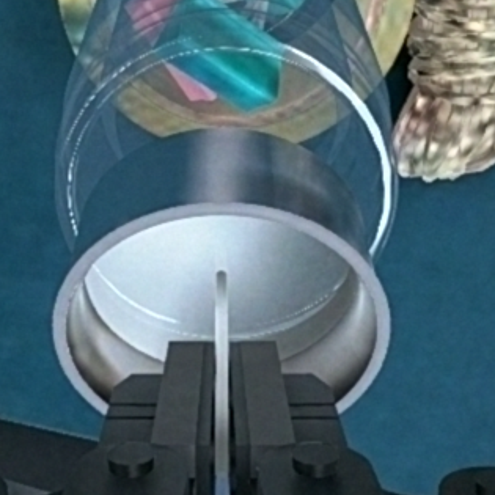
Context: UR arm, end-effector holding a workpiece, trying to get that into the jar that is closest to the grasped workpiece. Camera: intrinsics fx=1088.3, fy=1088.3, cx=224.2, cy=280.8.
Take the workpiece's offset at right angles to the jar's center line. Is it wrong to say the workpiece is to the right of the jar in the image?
Yes
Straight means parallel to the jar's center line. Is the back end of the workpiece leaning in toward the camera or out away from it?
away
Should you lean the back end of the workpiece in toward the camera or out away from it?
toward
